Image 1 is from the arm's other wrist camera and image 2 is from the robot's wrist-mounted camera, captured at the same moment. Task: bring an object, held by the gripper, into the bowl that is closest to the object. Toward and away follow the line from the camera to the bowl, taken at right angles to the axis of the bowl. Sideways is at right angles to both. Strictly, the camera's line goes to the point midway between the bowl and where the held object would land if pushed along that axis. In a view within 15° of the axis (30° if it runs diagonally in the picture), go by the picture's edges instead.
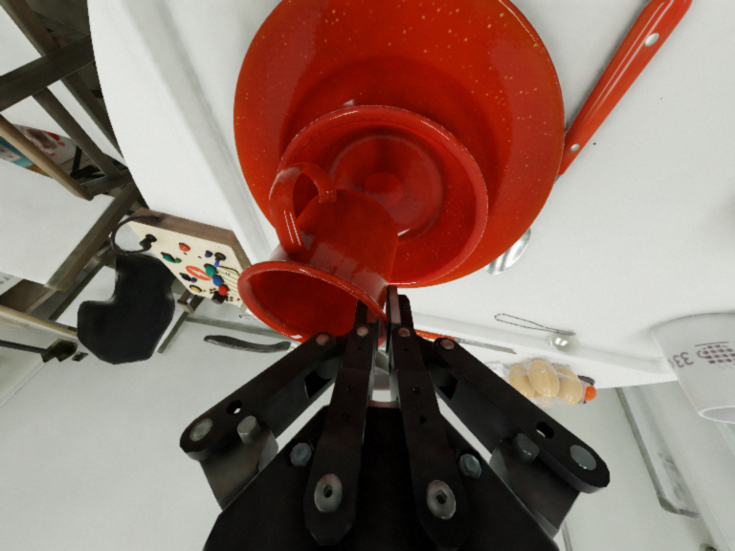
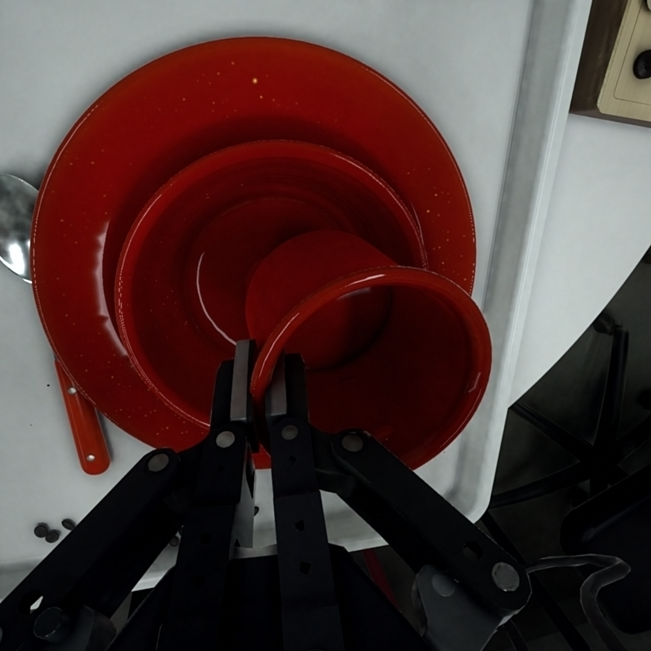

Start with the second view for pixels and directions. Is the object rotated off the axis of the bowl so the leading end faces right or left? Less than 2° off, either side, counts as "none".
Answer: none

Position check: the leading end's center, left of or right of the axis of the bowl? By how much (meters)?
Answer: 0.018 m right

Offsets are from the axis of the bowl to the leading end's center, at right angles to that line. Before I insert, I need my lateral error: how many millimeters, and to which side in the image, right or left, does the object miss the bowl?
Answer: 18 mm, right

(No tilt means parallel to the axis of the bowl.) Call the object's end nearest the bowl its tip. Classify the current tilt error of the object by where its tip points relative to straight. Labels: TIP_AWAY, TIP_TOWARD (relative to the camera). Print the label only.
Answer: TIP_TOWARD

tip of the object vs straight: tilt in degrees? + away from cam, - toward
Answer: -4°
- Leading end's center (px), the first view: (350, 233)
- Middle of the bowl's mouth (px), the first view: (374, 229)
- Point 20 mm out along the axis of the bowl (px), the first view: (369, 246)
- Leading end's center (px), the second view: (321, 304)
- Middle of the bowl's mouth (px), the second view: (284, 309)
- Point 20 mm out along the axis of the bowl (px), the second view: (290, 323)
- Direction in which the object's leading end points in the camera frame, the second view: [-0.26, -0.42, 0.87]
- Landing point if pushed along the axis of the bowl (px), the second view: (319, 301)
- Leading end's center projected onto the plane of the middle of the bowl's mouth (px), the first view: (352, 228)

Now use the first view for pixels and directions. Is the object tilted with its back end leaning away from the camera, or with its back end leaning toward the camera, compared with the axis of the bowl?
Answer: Toward
